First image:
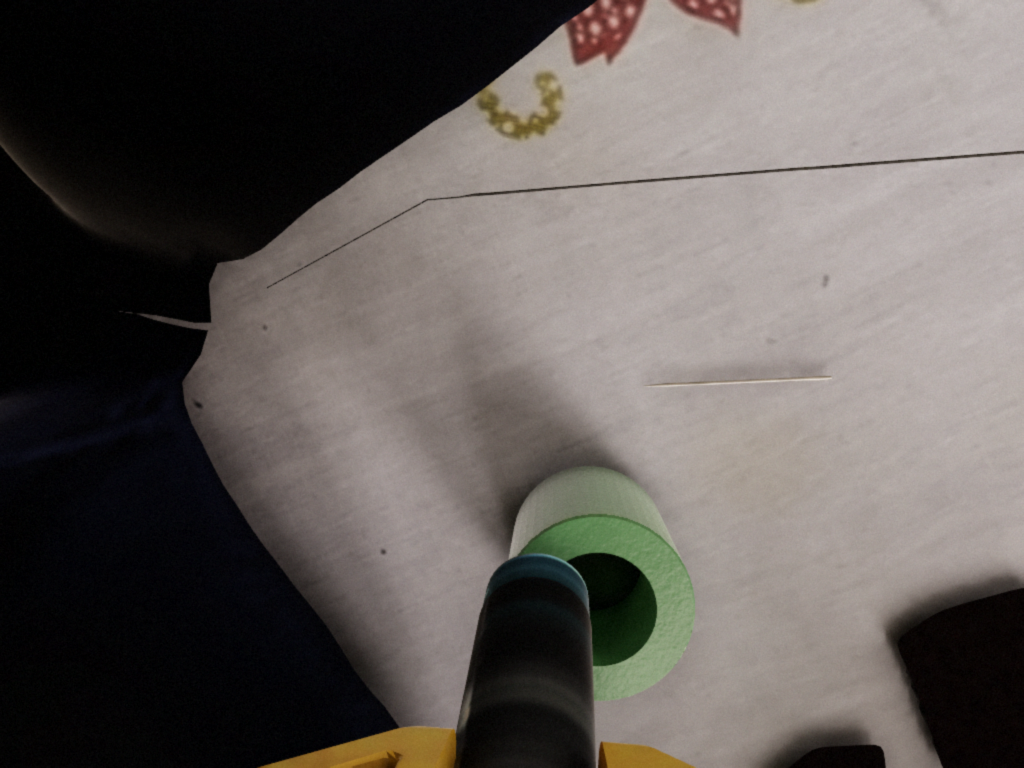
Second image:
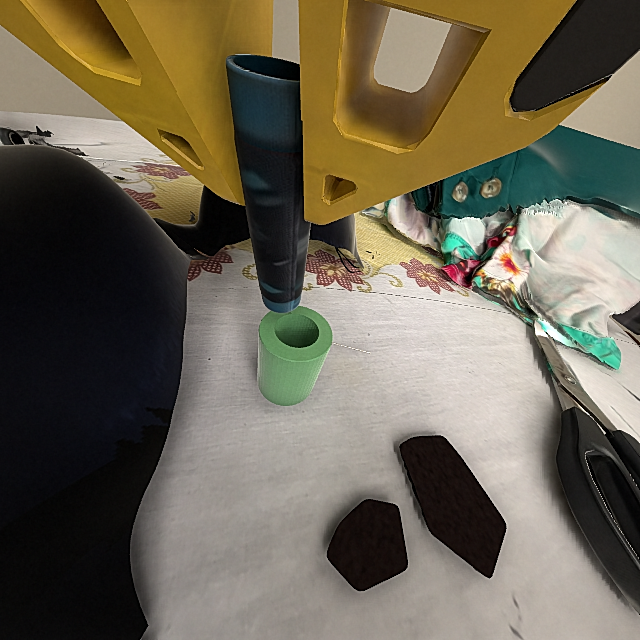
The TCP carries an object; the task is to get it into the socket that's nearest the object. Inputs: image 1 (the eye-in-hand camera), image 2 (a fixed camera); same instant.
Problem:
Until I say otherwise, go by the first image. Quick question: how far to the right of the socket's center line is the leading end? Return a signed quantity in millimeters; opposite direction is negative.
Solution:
-9.0

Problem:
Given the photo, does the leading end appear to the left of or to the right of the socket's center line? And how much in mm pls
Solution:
9.0 mm left

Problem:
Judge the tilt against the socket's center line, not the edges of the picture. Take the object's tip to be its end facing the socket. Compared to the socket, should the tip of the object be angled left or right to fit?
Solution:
Left.

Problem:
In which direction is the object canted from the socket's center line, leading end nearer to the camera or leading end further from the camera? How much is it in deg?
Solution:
14.0 deg nearer

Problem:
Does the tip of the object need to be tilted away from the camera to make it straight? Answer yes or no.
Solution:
yes

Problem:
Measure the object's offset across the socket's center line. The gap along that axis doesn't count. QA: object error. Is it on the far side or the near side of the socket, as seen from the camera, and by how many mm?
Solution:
Near side, 5.6 mm

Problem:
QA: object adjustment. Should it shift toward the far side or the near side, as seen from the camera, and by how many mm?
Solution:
Far side, 5.6 mm

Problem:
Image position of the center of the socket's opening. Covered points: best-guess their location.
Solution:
[598, 609]

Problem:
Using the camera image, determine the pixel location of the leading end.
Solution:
[537, 597]

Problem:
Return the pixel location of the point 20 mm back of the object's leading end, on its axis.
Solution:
[529, 689]

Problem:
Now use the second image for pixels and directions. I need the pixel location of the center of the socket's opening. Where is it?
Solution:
[297, 329]

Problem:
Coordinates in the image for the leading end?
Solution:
[281, 297]

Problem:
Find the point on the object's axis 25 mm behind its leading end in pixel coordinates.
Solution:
[280, 244]

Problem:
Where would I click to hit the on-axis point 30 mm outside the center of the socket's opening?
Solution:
[311, 264]

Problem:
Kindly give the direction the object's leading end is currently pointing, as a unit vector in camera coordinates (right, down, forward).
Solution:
[-0.14, 0.52, 0.84]

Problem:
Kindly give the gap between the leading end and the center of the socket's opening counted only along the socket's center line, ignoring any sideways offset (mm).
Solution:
9.5

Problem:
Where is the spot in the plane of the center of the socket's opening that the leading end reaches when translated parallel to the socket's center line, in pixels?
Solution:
[279, 314]

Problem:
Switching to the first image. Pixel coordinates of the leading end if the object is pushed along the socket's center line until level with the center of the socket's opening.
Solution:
[538, 576]

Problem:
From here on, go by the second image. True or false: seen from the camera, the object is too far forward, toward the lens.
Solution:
False

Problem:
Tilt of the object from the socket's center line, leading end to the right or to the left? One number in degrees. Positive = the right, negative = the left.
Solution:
4.1

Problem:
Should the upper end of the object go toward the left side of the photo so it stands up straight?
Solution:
No
